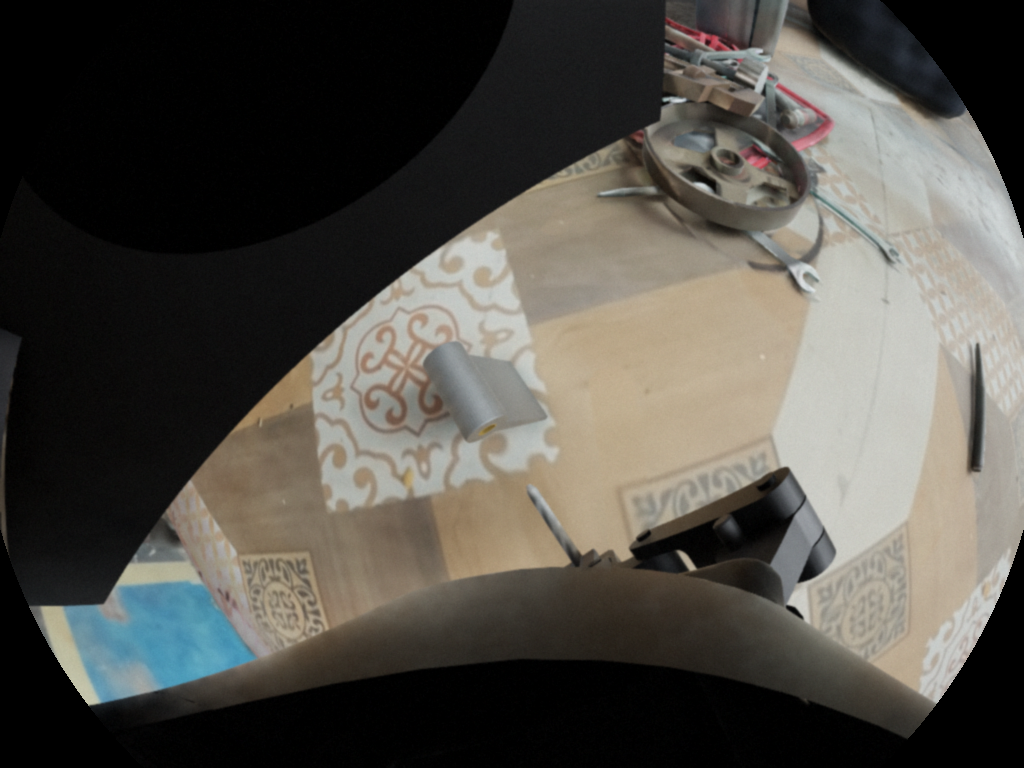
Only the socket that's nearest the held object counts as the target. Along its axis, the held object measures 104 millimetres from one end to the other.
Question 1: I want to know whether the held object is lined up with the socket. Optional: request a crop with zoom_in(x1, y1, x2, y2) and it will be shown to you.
zoom_in(420, 400, 560, 540)
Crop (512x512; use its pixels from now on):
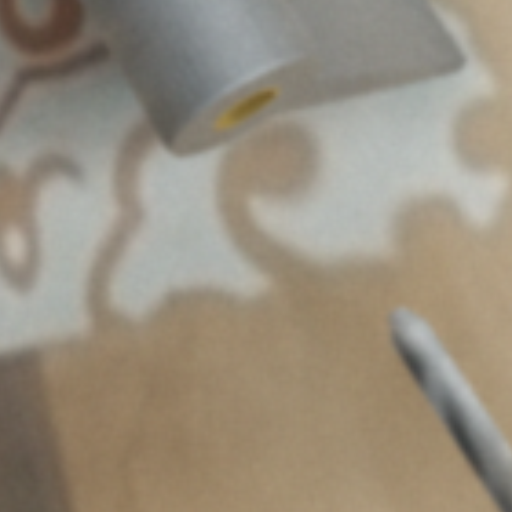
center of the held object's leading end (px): (395, 311)
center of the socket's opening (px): (247, 108)
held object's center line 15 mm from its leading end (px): (459, 410)
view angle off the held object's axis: 81°
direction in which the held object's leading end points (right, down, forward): [-0.52, -0.76, 0.39]
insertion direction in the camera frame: [-0.53, -0.79, 0.31]
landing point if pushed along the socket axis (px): (260, 98)

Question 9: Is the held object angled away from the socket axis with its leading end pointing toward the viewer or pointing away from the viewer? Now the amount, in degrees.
away, 5°

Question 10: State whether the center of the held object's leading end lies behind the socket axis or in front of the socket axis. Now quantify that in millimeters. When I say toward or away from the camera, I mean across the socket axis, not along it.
in front, 0.5 mm
